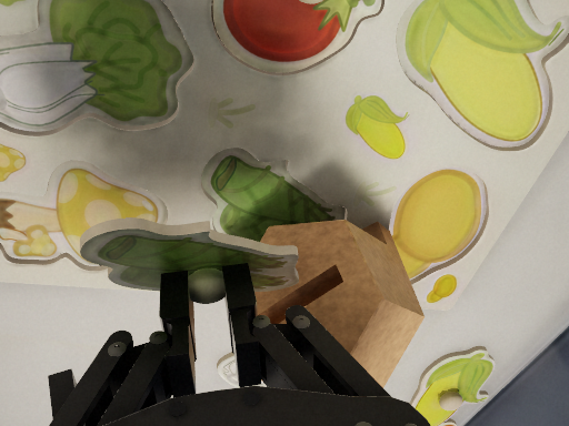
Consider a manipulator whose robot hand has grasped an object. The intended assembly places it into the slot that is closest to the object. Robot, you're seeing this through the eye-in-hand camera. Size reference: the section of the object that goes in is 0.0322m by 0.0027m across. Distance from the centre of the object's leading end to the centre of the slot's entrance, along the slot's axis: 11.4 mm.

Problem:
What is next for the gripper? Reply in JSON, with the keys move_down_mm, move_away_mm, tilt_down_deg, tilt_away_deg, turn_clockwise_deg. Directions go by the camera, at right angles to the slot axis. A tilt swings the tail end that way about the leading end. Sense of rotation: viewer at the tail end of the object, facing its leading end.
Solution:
{"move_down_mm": 4.2, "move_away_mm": 2.1, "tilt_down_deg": -4, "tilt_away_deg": 0, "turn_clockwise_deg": -16}
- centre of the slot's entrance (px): x=297, y=299
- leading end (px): x=288, y=283
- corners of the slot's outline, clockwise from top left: x=255, y=316, x=335, y=263, x=343, y=281, x=261, y=334
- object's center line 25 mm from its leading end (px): x=242, y=271
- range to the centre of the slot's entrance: 21.7 cm
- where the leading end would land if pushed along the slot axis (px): x=306, y=289
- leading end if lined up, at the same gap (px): x=279, y=293
